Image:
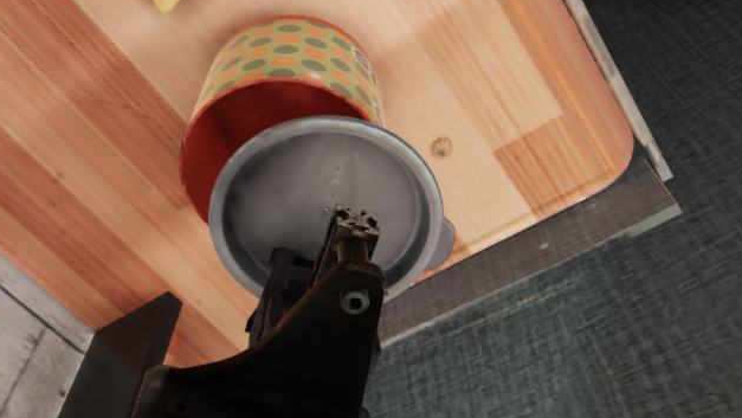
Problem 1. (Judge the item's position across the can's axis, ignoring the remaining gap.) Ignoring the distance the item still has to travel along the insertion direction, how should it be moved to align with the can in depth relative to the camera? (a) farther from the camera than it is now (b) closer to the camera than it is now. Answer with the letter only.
b
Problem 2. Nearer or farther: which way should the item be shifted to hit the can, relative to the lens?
Nearer
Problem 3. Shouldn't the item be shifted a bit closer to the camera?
Yes
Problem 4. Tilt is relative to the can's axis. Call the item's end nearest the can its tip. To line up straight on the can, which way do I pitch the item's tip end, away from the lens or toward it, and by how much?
Toward the lens, 3°
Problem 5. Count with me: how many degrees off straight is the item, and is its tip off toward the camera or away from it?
3 degrees, away from the camera.
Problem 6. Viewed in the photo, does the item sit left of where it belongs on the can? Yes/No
No
